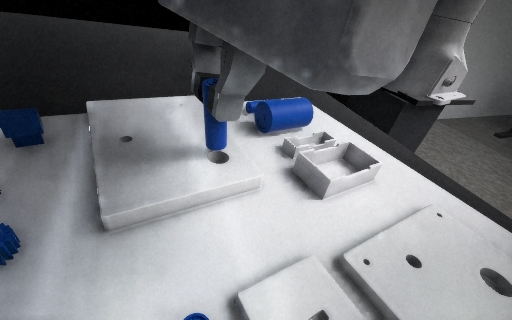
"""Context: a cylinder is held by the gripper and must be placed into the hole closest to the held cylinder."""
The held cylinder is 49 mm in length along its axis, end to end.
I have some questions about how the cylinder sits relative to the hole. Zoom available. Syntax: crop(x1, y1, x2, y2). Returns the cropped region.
crop(160, 100, 260, 200)
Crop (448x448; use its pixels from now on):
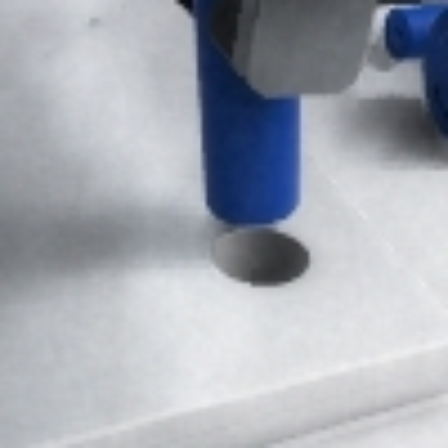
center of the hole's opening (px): (261, 255)
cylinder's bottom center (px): (252, 201)
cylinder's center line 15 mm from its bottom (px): (250, 126)
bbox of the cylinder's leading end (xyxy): [205, 174, 299, 228]
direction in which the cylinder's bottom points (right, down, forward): [-0.08, 0.78, 0.62]
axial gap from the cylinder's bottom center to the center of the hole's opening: 8 mm
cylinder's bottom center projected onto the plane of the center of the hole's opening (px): (249, 241)
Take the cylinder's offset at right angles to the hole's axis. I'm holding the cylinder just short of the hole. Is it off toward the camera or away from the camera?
It's off away from the camera.
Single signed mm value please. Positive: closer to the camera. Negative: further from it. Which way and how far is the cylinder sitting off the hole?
-4
